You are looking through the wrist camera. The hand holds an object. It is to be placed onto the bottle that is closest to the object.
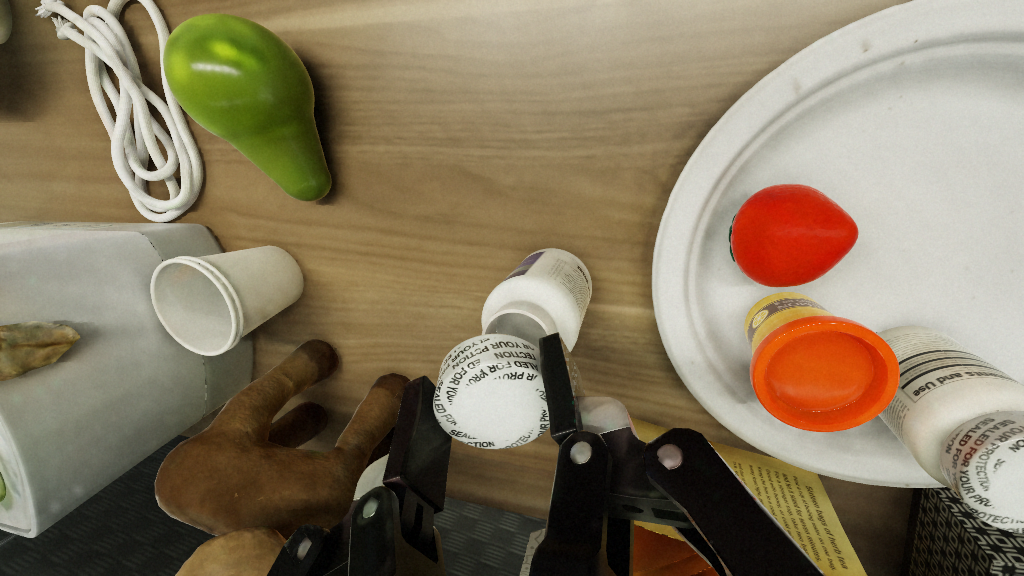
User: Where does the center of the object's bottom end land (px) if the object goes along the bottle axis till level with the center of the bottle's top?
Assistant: (519, 335)
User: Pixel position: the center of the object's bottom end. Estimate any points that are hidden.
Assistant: (495, 374)
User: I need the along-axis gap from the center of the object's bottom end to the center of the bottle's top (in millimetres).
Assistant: 32.6 mm
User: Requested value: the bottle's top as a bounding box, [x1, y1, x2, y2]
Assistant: [481, 309, 553, 377]
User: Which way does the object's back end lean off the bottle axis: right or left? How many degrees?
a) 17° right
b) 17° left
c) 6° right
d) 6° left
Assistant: a
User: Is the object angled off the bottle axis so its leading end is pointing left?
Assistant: yes
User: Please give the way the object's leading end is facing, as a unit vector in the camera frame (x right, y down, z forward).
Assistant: [-0.02, -0.54, 0.84]
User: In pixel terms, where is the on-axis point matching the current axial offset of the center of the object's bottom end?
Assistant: (491, 384)
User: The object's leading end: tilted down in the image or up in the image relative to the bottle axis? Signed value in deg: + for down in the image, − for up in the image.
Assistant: -14
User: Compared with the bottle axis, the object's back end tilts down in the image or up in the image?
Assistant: down
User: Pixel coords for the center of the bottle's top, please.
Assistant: (516, 344)
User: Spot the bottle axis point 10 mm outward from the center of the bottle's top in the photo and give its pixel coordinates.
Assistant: (509, 355)
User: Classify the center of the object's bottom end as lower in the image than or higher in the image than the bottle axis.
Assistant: higher
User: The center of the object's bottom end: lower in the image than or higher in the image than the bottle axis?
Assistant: higher
